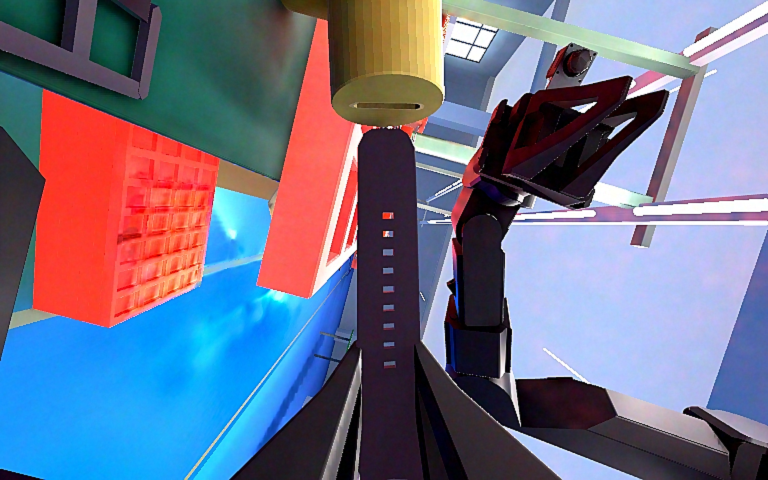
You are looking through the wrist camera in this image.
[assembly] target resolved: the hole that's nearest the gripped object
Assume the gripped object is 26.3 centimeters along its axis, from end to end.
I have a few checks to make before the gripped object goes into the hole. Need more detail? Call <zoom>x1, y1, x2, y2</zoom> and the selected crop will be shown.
<zoom>280, 20, 570, 310</zoom>
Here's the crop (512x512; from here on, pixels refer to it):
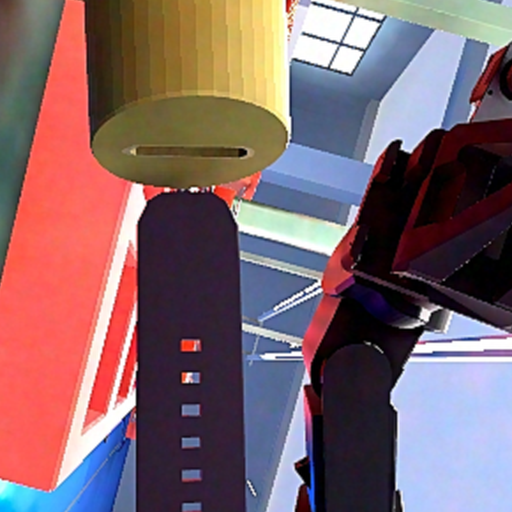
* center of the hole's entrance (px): (189, 151)
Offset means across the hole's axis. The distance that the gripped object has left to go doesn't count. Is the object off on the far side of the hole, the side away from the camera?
Yes
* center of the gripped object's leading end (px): (186, 193)
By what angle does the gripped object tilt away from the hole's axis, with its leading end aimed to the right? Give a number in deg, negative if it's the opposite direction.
0.3
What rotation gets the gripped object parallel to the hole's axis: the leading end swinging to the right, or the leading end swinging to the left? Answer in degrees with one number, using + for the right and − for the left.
-0.3
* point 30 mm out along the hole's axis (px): (196, 312)
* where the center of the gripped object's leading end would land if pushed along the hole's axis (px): (185, 164)
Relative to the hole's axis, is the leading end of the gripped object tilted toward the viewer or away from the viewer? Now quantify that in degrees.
1.6° away
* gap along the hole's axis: 5.6 mm
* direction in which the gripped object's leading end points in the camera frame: [-0.03, -1.00, 0.01]
